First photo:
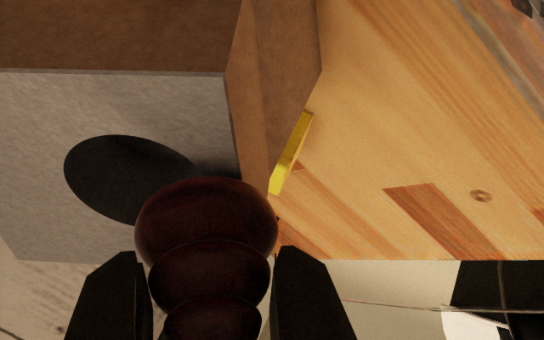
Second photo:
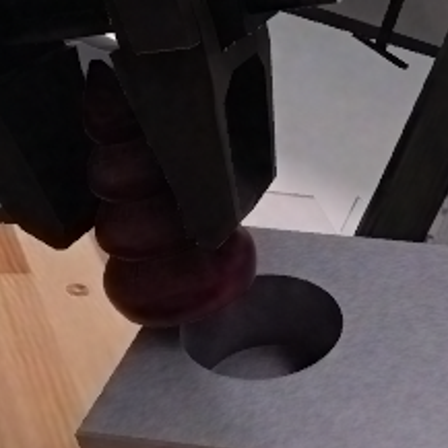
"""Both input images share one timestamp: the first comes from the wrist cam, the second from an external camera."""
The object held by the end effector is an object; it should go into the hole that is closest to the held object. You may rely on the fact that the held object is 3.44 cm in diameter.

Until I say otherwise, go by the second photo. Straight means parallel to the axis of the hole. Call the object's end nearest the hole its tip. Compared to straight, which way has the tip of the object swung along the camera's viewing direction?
Toward the camera

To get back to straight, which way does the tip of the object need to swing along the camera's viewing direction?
Away from the camera

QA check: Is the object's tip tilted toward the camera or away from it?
The tip is tilted 7.7° toward the camera.

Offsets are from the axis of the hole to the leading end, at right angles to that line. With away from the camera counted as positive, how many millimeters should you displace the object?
-10 mm

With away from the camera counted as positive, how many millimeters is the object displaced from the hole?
10 mm

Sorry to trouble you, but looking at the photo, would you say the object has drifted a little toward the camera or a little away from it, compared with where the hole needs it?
away

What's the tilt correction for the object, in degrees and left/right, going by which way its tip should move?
10.7° left

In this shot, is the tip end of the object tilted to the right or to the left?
It's tilted to the right.

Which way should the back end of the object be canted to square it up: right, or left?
It should be canted right.

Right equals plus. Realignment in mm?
15 mm
